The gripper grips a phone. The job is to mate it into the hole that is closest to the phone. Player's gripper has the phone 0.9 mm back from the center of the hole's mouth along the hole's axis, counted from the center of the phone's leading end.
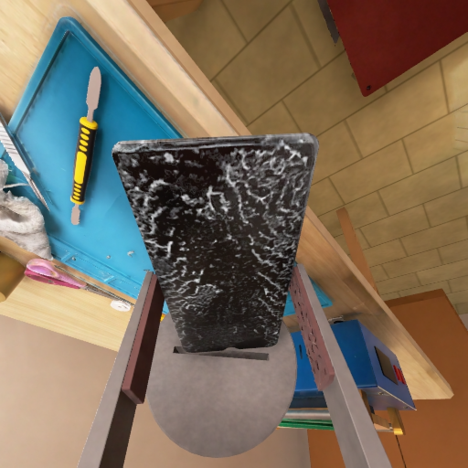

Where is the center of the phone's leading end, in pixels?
(231, 348)
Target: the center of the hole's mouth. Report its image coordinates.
(220, 353)
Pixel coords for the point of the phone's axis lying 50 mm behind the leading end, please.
(228, 314)
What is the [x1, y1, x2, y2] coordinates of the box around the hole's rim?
[172, 346, 269, 360]
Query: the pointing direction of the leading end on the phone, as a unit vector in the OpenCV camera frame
[0.02, 0.77, 0.64]
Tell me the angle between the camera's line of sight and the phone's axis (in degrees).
24 degrees
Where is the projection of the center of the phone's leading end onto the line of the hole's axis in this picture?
(220, 352)
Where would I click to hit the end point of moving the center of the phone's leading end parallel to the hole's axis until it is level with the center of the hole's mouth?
(231, 349)
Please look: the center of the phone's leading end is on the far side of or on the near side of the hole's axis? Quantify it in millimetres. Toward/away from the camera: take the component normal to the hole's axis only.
Far side, 1.6 mm
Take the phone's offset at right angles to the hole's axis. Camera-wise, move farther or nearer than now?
Nearer
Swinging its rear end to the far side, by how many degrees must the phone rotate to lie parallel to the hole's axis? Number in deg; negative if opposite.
-7
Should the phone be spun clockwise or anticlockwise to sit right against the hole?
clockwise
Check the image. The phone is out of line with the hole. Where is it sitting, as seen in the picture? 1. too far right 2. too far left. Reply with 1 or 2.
1
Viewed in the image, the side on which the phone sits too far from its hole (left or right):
Right
